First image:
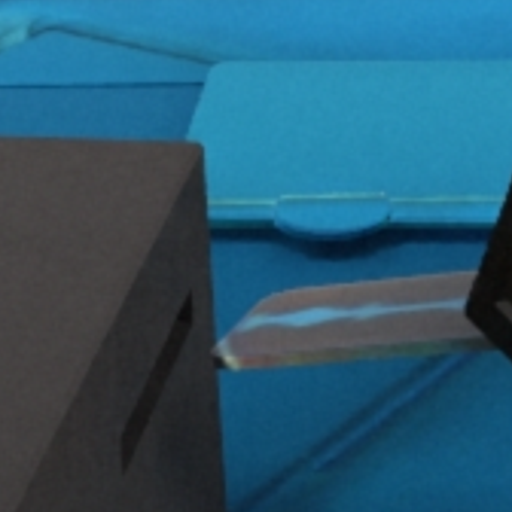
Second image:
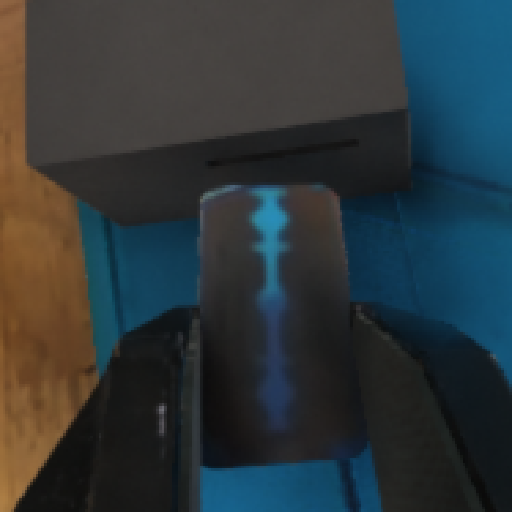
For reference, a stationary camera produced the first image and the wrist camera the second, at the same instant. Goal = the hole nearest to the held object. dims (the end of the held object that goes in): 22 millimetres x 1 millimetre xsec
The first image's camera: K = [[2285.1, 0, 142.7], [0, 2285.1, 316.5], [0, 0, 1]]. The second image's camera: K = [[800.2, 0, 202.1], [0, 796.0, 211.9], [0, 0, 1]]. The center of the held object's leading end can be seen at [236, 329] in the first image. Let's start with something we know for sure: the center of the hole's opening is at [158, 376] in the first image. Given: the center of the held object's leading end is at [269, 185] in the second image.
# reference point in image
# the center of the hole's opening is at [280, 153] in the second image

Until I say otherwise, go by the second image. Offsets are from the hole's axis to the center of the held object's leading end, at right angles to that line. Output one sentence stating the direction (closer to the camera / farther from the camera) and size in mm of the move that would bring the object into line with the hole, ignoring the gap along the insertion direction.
Move it 5.1 mm farther from the camera.
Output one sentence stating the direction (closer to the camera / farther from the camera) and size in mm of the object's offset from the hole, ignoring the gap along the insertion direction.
The object is 5.1 mm closer to the camera.
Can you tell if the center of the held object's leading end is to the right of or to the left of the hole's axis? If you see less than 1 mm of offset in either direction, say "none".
Left
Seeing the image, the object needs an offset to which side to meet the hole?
The right
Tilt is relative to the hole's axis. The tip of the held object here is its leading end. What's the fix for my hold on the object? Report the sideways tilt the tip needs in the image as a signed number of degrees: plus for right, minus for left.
-3°
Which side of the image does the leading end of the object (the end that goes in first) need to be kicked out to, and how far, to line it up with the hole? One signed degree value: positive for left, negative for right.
3°
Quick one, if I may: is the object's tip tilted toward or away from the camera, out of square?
Away
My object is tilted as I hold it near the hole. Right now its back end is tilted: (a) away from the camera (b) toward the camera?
b
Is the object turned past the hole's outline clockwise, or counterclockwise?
clockwise
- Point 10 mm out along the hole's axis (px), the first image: [286, 384]
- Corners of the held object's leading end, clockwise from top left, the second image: [204, 184], [334, 183], [333, 186], [204, 187]
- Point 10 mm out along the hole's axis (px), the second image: [286, 213]
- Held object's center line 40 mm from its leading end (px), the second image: [278, 460]
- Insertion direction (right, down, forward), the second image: [-0.06, -0.96, 0.28]
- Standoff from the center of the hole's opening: 6.7 mm
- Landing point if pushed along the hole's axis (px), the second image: [265, 143]
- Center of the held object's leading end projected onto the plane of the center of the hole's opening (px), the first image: [149, 325]
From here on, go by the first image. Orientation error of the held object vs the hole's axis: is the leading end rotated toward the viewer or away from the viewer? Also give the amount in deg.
Away, 6 deg
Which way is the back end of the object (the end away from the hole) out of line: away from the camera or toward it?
Toward it
